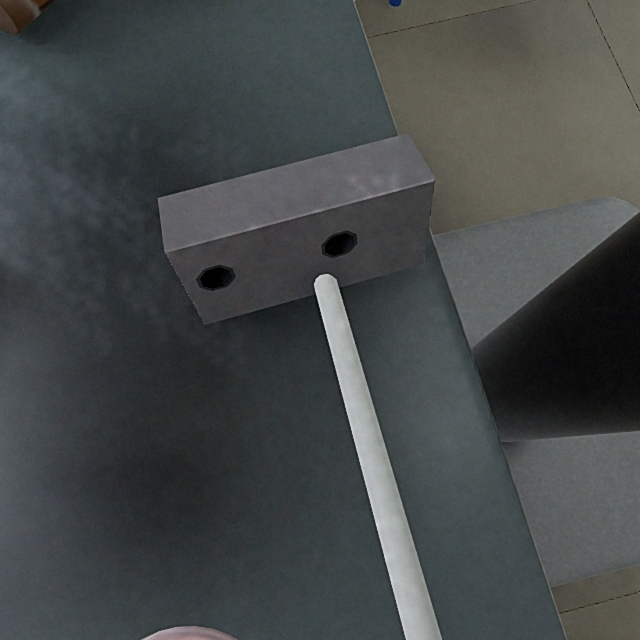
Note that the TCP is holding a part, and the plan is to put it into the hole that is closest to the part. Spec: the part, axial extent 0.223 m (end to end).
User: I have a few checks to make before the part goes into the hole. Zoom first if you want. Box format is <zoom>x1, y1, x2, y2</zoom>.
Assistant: <zoom>210, 190, 370, 350</zoom>
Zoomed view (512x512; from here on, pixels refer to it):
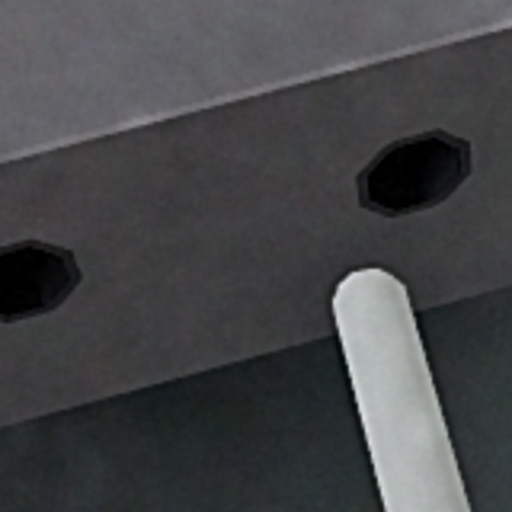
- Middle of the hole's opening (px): (414, 174)
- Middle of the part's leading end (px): (361, 279)
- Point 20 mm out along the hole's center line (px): (483, 349)
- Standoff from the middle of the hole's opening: 12.2 mm
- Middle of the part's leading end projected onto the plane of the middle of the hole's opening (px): (324, 174)
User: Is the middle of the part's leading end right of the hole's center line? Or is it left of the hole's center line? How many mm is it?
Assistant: Left, 7.4 mm
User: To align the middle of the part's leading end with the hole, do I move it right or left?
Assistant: Right
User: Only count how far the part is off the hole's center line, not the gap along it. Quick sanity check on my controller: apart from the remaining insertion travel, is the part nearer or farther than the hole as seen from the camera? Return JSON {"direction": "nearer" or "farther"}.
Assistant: {"direction": "nearer"}
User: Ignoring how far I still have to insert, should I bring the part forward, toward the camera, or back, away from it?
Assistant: I should bring it back.
